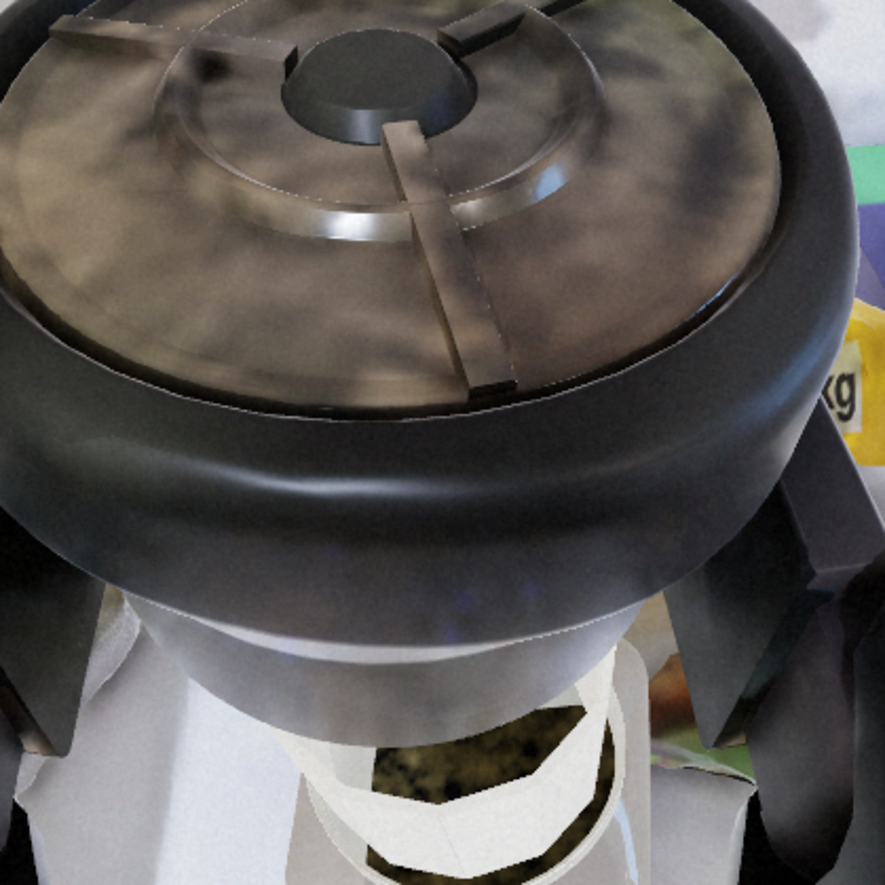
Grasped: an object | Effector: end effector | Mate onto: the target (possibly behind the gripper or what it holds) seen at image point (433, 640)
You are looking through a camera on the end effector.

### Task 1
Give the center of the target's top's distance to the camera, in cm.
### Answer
10.2 cm
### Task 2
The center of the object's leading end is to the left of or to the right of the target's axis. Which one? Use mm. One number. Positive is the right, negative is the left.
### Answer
-0.1
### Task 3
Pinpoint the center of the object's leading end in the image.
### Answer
[387, 470]
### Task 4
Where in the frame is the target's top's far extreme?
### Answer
[395, 497]
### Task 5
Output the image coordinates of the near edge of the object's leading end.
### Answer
[454, 743]
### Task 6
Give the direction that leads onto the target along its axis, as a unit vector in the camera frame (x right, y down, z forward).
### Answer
[0.12, 0.74, 0.66]
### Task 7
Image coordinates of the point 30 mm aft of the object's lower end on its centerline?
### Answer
[380, 189]
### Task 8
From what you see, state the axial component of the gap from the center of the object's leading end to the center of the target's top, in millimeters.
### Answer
32.6 mm
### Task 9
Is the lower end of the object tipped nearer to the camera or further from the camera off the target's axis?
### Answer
further
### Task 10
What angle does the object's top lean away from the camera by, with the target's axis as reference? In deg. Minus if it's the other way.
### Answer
-7
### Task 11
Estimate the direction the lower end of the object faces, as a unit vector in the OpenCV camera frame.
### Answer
[-0.02, 0.69, 0.73]
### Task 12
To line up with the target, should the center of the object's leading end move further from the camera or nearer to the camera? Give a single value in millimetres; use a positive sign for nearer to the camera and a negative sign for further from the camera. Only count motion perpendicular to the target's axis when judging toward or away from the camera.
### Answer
-0.4
